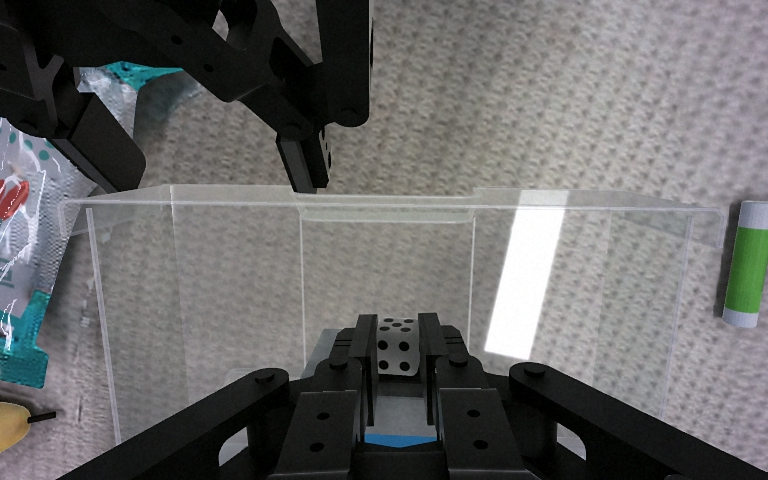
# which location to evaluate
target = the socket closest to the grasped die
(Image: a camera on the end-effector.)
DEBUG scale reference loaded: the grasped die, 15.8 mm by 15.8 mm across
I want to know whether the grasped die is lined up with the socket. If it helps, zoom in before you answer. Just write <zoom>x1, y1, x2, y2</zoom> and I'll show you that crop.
<zoom>330, 280, 450, 400</zoom>
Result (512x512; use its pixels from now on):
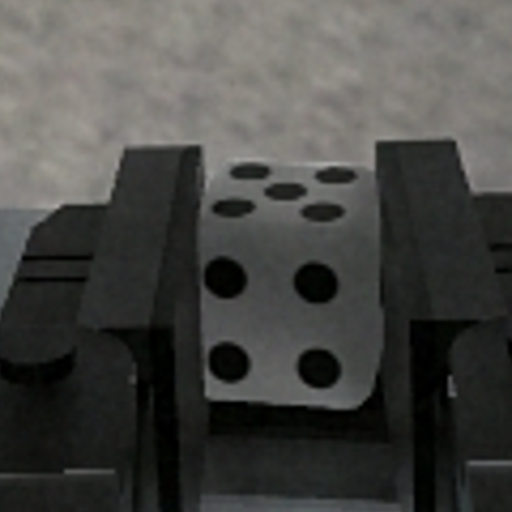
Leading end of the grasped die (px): x=291, y=364
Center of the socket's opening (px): x=310, y=369
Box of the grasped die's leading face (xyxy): [182, 316, 391, 419]
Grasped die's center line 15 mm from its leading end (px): x=285, y=200
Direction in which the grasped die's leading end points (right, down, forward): [0.04, 0.98, 0.21]
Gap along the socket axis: 4 mm
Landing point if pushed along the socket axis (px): x=289, y=412
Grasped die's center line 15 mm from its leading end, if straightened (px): x=295, y=199
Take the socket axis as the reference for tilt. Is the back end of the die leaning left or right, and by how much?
Left, 3.1°
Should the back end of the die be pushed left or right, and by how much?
Right, 3.1°
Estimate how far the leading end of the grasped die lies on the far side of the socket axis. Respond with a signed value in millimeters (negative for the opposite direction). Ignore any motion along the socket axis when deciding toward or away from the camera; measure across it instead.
-8
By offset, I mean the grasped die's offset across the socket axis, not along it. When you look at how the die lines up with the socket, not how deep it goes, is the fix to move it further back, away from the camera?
Yes
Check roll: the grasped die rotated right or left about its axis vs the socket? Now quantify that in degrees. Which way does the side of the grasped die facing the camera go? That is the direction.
Left, 8.7°
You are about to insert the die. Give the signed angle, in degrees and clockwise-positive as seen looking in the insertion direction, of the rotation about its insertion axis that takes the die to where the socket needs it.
-8.7°
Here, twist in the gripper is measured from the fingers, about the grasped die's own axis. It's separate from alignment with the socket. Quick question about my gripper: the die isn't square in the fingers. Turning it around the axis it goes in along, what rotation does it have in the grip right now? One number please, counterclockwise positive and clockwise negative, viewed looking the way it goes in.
-9.9°
